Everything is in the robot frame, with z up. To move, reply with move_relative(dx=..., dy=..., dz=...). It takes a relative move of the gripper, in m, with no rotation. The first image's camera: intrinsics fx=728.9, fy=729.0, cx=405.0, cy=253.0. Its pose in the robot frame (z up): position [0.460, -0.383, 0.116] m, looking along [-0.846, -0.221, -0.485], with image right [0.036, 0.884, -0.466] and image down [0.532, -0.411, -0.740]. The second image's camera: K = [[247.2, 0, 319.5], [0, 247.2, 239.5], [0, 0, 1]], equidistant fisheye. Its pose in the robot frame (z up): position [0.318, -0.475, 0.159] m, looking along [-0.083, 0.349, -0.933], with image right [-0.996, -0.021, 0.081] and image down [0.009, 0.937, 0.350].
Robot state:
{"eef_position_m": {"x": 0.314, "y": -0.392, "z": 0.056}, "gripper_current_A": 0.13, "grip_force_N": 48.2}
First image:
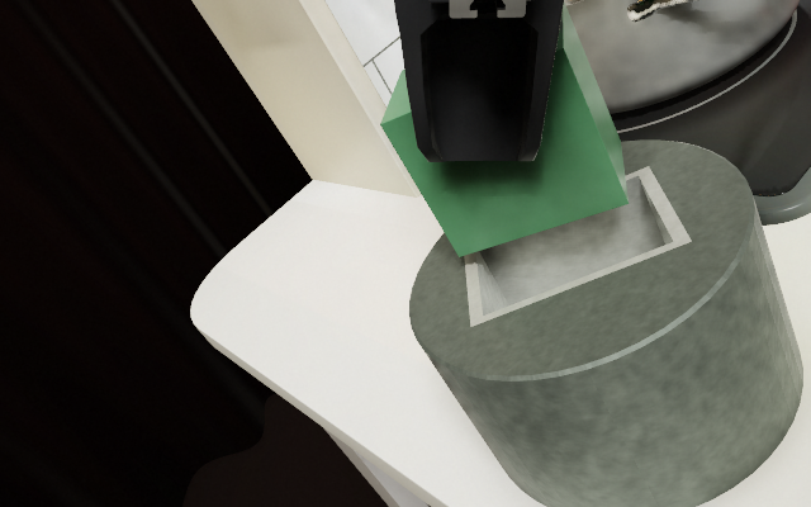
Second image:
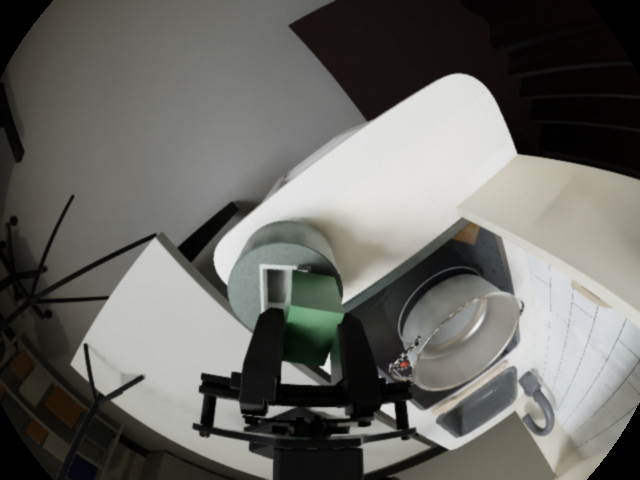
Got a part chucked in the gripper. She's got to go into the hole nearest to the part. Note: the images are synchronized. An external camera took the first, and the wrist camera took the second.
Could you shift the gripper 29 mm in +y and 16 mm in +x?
move_relative(dx=0.016, dy=0.029, dz=0.000)
